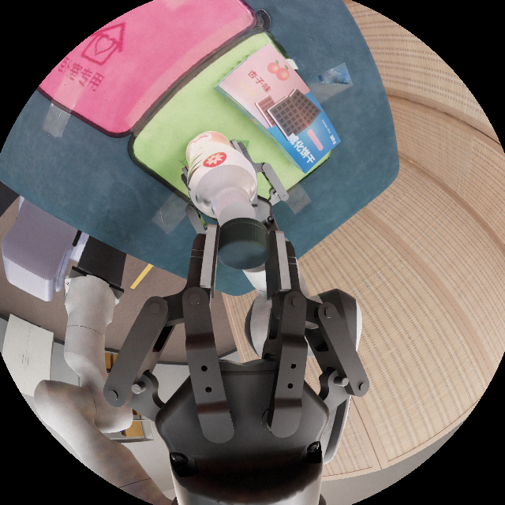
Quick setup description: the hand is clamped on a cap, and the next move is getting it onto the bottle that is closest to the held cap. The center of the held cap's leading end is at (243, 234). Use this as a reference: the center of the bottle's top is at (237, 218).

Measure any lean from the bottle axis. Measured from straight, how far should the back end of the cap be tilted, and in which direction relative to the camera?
3°, toward the camera
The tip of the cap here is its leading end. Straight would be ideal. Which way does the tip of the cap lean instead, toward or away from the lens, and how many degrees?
Toward the lens, 3°
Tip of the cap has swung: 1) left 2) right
2
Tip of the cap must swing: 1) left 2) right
1
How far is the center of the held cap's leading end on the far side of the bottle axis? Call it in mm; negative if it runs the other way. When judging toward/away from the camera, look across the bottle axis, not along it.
0.2
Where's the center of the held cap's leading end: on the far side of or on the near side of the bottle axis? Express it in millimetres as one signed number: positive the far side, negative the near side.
0.2
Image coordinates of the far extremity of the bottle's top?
(242, 231)
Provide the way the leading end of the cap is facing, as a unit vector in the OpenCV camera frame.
[-0.04, -0.82, 0.57]
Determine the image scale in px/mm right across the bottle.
1.4
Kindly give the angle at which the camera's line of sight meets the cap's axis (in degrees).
50
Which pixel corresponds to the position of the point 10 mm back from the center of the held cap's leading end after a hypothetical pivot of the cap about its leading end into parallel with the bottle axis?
(247, 245)
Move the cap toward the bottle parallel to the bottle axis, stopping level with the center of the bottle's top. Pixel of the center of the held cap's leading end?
(236, 219)
